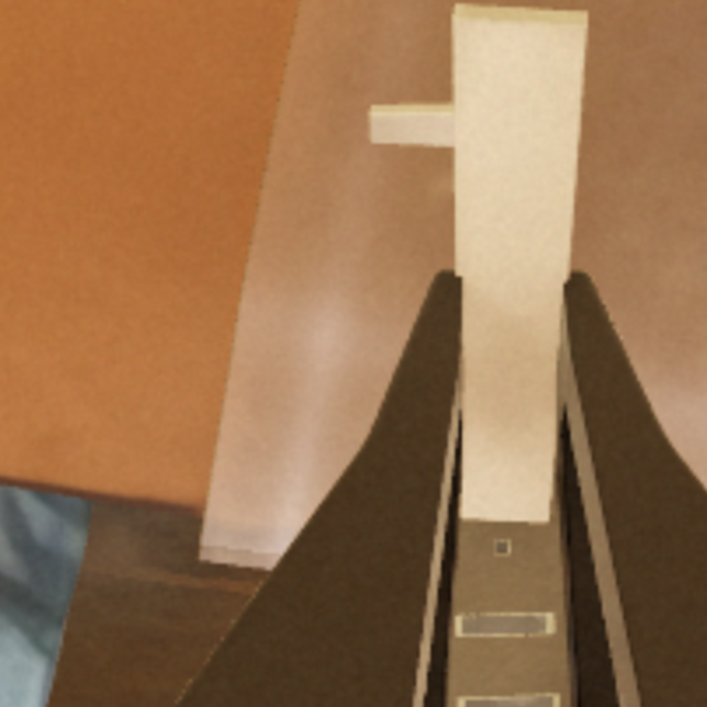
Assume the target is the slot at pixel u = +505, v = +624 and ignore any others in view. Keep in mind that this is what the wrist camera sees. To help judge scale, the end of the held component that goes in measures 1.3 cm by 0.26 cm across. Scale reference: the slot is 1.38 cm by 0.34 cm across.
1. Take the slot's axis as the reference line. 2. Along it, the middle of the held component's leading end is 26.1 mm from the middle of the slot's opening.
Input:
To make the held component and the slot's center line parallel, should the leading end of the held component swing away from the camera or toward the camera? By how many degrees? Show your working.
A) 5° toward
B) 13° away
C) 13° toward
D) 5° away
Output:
If it were straight, the held component would be seen about 29° from end-on
It's seen about 34° from end-on
Its rear end leans 34 - 29 = 5° away from the camera, so its leading end points toward the camera
Answer: D
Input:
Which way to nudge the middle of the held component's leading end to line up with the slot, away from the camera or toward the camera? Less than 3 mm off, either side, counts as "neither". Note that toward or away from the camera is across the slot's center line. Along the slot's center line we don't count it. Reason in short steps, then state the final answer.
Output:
Leading end at (505, 514), slot at (505, 624)
Gap along the axis ≈ 26.1 mm
Pushed straight in, it lands at (505, 591)
Its miss has a component of 33.1 px away from the camera
Scale that way ≈ 5.54 px/mm
Offset = 33.1 / 5.54 = 6.0 mm
Answer: Toward
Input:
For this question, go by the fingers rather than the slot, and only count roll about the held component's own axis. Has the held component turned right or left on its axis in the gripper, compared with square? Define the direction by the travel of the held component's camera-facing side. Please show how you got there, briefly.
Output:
Across its leading end, its midline runs from (460, 511) to (549, 517)
Square in the fingers, that would run from (460, 514) to (549, 514)
So it's rolled about 4° left
Answer: Left
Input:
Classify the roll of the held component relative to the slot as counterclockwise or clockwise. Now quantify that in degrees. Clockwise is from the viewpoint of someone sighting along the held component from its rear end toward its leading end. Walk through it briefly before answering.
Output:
Across its leading end, its midline runs from (460, 511) to (549, 517)
Matched to the slot, that would run from (460, 515) to (549, 513)
So it's rolled about 6° clockwise
Answer: Clockwise, 6°
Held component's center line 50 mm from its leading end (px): (508, 271)
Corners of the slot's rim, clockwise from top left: (461, 616), (547, 613), (548, 632), (462, 635)
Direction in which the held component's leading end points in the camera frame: [-0.02, 0.72, 0.70]
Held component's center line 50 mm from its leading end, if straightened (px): (504, 298)
